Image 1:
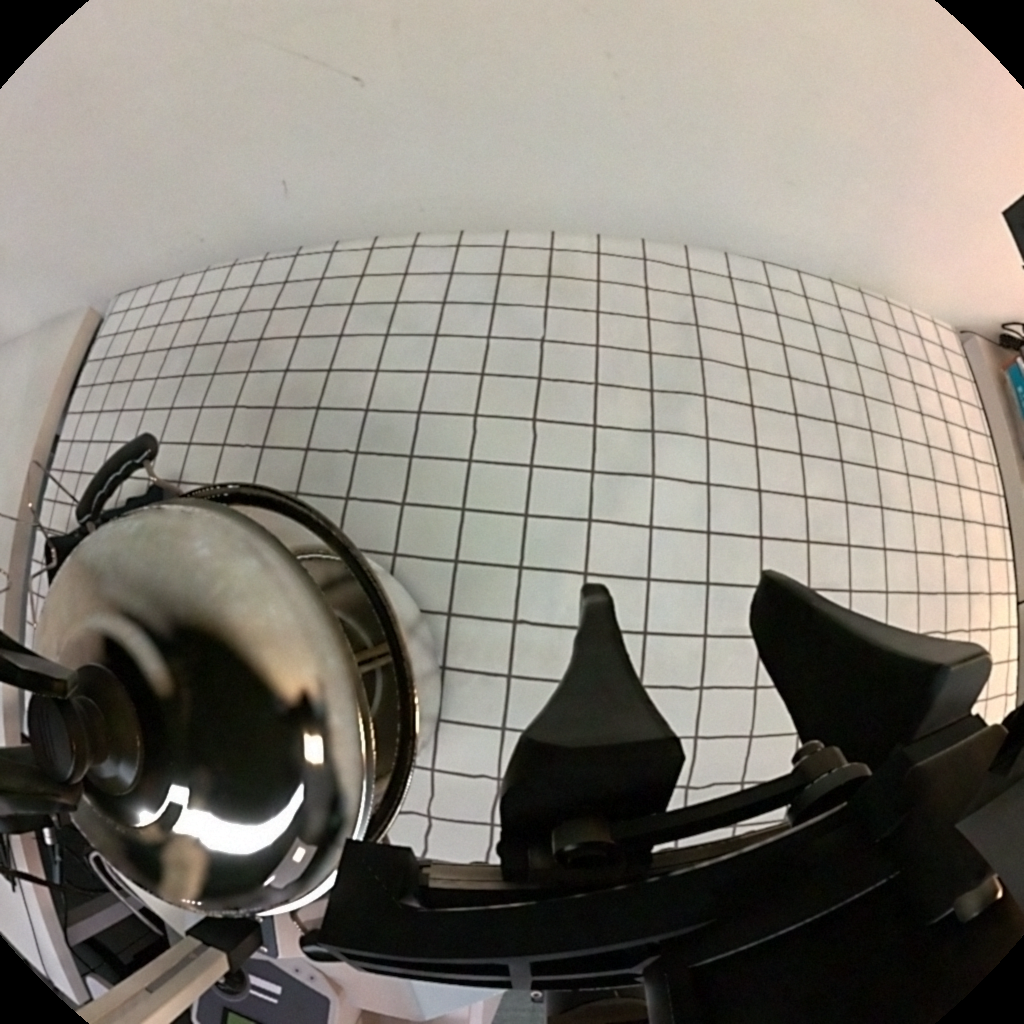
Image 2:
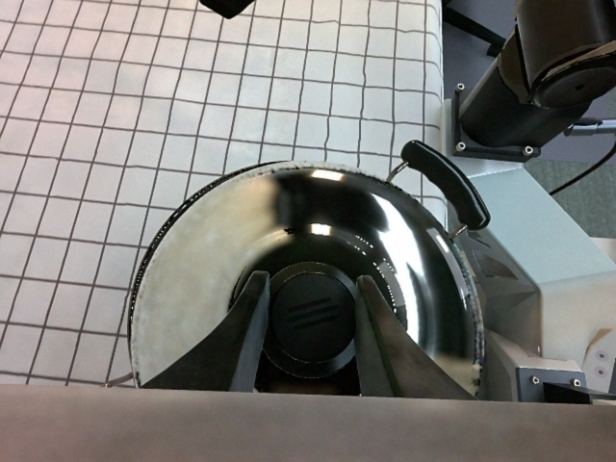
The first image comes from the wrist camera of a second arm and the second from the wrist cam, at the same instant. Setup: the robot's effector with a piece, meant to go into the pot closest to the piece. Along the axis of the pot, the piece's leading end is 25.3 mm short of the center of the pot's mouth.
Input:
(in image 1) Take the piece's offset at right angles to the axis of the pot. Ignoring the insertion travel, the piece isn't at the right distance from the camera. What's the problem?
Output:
It's too far from the camera.

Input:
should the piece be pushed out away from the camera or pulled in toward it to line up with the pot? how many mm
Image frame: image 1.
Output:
pulled in toward the camera, 11.0 mm

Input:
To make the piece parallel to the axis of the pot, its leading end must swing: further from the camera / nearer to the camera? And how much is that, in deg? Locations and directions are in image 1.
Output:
1° nearer

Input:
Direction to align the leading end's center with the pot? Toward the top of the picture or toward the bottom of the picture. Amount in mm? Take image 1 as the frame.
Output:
9.5 mm up

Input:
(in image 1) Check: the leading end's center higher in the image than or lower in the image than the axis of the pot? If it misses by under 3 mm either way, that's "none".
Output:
Lower

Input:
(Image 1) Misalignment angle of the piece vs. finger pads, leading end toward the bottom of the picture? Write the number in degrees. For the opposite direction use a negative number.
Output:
0
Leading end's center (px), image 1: [171, 717]
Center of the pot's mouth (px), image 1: [212, 692]
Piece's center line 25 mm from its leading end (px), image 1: [137, 723]
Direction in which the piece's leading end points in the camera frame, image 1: [0.01, 0.25, 0.97]
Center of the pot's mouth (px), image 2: [290, 307]
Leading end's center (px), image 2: [308, 318]
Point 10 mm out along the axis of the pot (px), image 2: [290, 306]
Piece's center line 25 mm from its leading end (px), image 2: [309, 317]
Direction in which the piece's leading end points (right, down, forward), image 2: [-0.02, 0.28, 0.96]
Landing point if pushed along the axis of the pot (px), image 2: [308, 319]
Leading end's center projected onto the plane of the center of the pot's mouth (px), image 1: [202, 711]
